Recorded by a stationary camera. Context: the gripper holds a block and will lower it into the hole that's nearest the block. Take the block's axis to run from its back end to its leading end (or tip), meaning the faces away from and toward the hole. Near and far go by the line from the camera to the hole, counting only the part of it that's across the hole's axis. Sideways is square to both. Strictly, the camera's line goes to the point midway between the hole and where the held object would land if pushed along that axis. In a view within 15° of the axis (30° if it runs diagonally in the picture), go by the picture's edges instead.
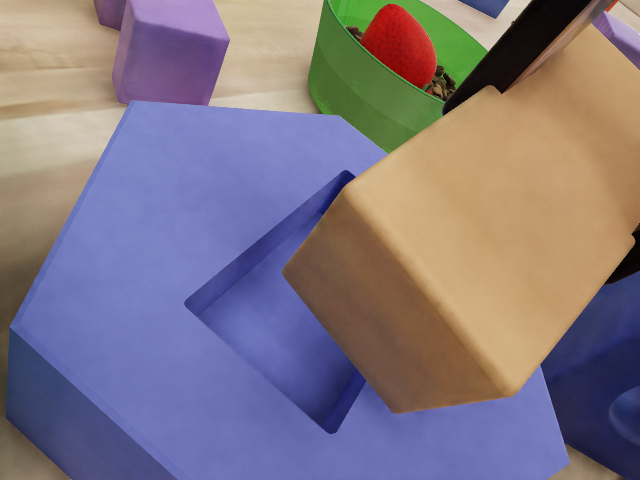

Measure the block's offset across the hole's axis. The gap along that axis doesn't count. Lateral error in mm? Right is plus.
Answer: 15 mm

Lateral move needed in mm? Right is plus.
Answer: -15 mm

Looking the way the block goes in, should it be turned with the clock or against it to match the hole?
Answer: Against it

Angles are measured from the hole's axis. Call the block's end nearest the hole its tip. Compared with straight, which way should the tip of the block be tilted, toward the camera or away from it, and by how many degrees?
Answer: Toward the camera, 20°

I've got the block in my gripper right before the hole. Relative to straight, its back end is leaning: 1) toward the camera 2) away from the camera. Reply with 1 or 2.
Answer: 1

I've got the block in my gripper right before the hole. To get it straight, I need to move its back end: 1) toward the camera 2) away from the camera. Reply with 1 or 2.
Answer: 2
